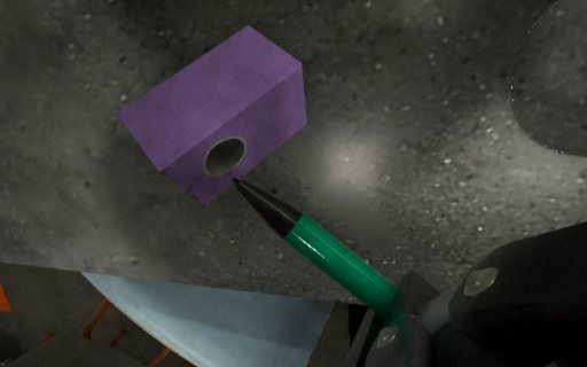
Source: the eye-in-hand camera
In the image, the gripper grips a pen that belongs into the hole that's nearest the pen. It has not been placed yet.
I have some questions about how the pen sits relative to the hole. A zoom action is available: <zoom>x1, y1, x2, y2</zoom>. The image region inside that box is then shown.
<zoom>170, 110, 330, 270</zoom>
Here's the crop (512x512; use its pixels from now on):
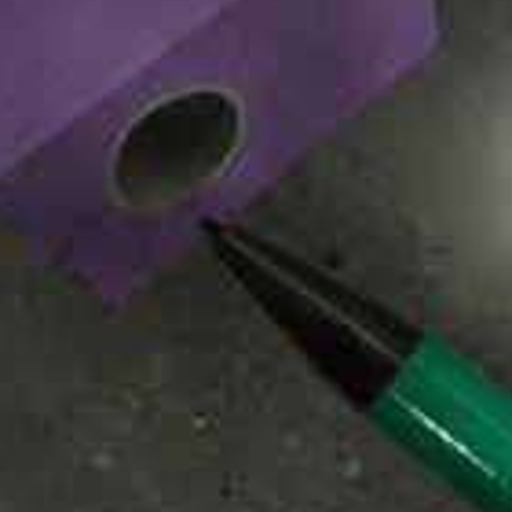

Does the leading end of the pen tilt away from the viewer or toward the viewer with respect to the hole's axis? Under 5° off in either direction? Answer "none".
toward

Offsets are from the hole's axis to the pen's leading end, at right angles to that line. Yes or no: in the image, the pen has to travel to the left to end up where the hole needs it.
No

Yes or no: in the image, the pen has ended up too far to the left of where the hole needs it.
Yes

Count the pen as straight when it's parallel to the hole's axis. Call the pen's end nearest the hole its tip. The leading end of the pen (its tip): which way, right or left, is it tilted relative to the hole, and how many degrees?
Left, 10°

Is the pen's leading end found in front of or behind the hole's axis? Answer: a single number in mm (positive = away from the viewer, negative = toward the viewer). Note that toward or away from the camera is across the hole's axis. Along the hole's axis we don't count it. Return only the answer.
0.4
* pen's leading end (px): (201, 220)
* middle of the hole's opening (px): (178, 150)
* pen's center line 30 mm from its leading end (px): (439, 409)
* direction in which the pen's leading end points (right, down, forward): [-0.79, -0.61, 0.04]
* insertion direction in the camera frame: [-0.66, -0.66, 0.36]
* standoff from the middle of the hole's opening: 8.0 mm
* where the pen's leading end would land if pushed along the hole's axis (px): (157, 169)
